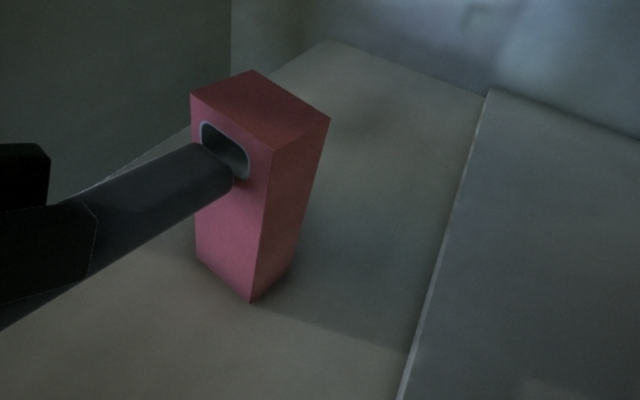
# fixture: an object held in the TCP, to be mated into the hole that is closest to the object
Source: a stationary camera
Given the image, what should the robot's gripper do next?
Move the object 3.1 mm toward the top of the picture and 6.7 mm toward the viewer. Then push it straight in.
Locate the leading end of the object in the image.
(217, 163)
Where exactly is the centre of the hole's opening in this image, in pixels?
(223, 150)
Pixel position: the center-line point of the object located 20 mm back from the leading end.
(173, 186)
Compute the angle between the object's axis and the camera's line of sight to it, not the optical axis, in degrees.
59.2
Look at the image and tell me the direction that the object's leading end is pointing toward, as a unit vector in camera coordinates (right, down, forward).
[0.60, -0.47, 0.65]
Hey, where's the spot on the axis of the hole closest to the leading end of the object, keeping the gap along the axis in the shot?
(221, 152)
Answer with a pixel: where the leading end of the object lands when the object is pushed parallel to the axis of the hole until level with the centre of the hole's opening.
(219, 162)
